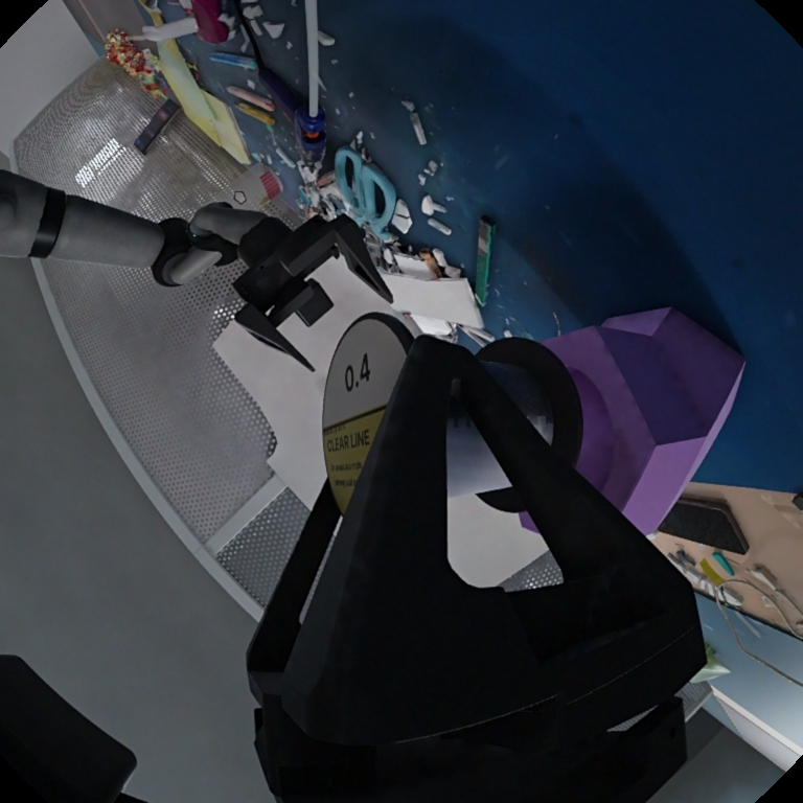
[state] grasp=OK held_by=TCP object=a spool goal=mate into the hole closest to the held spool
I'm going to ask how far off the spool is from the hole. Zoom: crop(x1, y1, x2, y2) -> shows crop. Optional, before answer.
crop(320, 110, 790, 580)
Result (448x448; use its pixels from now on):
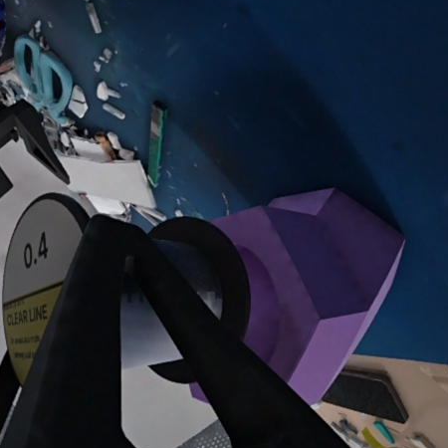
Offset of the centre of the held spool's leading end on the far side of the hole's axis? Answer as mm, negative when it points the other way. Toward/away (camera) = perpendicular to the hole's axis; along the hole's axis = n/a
-16.3
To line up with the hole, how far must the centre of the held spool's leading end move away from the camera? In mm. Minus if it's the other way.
+16.3
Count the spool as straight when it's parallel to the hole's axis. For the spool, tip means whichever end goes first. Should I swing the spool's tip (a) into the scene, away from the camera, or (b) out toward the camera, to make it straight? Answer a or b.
b
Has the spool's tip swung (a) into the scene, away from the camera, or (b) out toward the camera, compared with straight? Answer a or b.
a
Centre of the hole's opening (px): x=225, y=315
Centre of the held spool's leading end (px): x=180, y=300
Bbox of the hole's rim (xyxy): [184, 242, 279, 387]
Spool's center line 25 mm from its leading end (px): x=134, y=302
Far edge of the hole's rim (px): x=184, y=317
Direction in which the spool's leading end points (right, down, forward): [0.86, 0.02, 0.52]
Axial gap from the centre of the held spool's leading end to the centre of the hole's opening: 38.3 mm
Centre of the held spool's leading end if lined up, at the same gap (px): x=161, y=320
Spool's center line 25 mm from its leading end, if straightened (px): x=125, y=302
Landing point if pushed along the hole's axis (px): x=246, y=296
